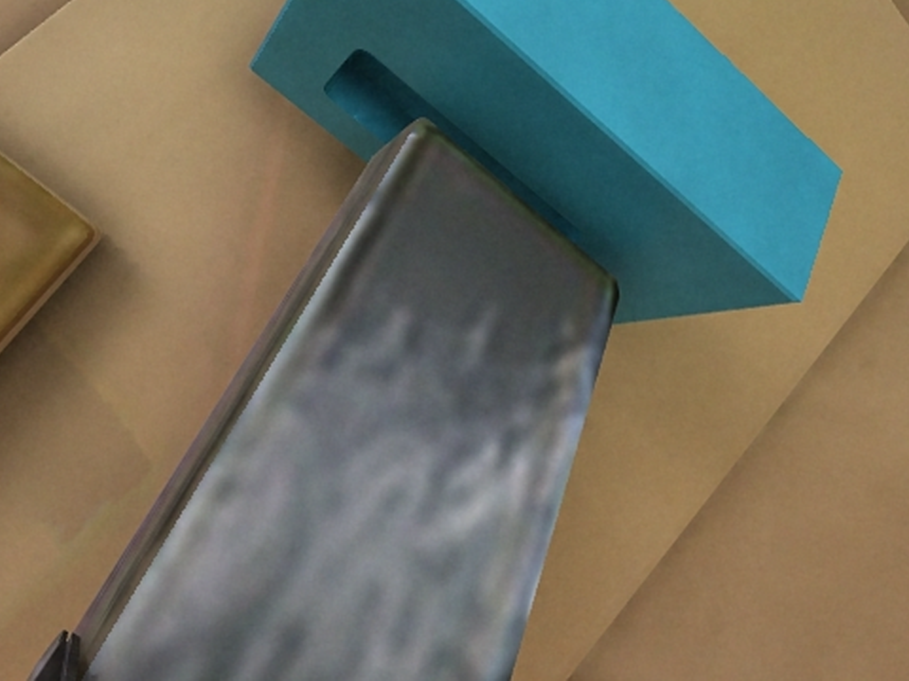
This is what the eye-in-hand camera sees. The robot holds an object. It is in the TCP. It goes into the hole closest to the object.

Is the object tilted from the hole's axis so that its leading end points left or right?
left
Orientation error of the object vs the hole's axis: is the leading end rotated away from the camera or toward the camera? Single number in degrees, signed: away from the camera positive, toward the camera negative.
10
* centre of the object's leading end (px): [502, 213]
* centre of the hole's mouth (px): [450, 162]
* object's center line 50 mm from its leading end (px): [413, 413]
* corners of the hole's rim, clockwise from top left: [359, 44], [588, 237], [523, 256], [319, 90]
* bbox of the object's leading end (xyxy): [382, 110, 623, 299]
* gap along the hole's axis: 4.1 mm
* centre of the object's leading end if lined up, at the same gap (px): [442, 175]
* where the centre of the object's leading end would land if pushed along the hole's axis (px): [510, 198]
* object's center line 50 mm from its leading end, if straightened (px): [388, 415]
